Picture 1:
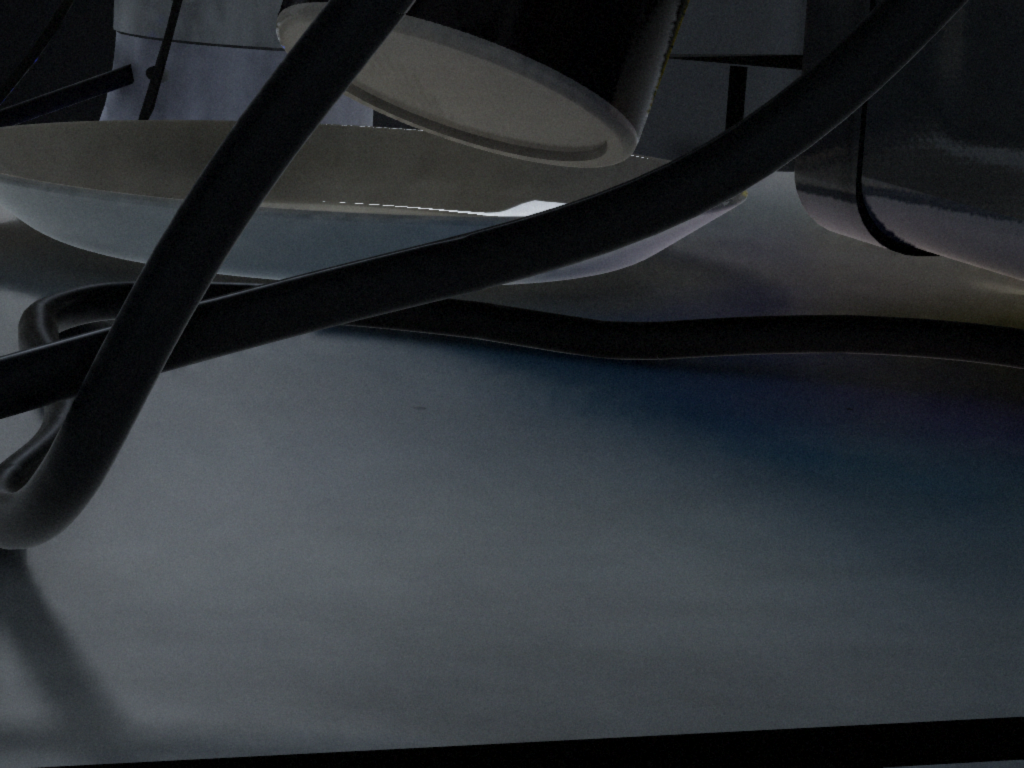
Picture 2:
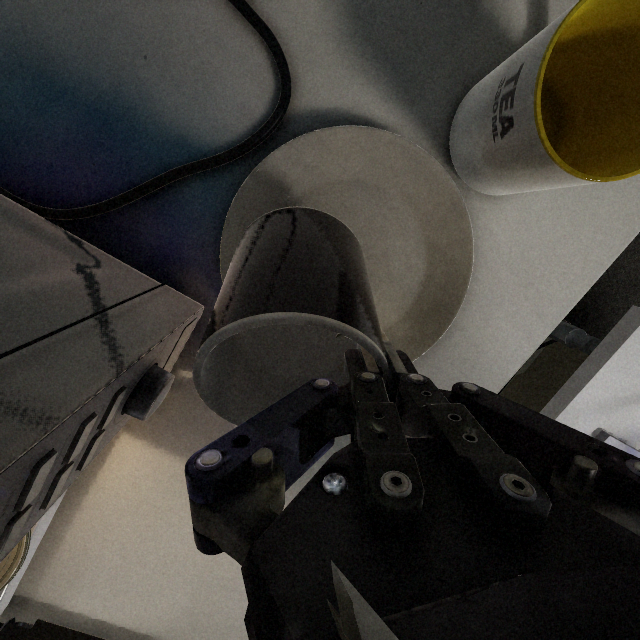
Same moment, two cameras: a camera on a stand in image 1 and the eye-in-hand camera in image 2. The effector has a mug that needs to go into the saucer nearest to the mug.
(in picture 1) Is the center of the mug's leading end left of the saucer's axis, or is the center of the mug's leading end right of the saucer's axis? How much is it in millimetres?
right, 23.7 mm
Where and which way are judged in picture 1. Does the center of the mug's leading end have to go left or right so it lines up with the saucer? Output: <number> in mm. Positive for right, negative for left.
-23.7
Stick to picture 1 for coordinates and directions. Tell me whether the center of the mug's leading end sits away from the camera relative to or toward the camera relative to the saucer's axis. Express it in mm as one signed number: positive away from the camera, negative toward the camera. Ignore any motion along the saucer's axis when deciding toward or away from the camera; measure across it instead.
-25.5
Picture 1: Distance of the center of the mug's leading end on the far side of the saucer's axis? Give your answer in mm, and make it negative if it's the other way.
-25.5
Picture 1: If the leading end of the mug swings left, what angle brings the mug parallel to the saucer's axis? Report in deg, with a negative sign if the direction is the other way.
-16
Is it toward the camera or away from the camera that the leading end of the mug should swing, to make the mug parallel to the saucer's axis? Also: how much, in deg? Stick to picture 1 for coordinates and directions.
away, 19°
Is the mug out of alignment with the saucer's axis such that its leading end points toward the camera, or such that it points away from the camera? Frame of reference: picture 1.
toward
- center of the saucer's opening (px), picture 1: [344, 163]
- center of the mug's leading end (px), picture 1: [451, 97]
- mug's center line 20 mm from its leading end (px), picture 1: [479, 16]
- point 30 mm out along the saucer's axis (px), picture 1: [350, 34]
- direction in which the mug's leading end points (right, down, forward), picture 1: [-0.32, 0.93, -0.16]
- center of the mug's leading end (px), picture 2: [300, 266]
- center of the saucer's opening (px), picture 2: [347, 269]
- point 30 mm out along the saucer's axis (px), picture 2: [352, 275]
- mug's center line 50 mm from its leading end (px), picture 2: [297, 314]
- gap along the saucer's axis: 19.0 mm
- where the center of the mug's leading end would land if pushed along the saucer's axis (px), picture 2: [301, 262]
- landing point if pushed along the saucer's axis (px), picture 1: [446, 180]
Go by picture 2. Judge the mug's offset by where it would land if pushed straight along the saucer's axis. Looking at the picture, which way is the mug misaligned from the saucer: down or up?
Up
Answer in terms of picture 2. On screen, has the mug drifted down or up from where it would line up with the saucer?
Up
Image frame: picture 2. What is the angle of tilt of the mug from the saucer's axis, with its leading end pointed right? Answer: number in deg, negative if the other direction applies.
1
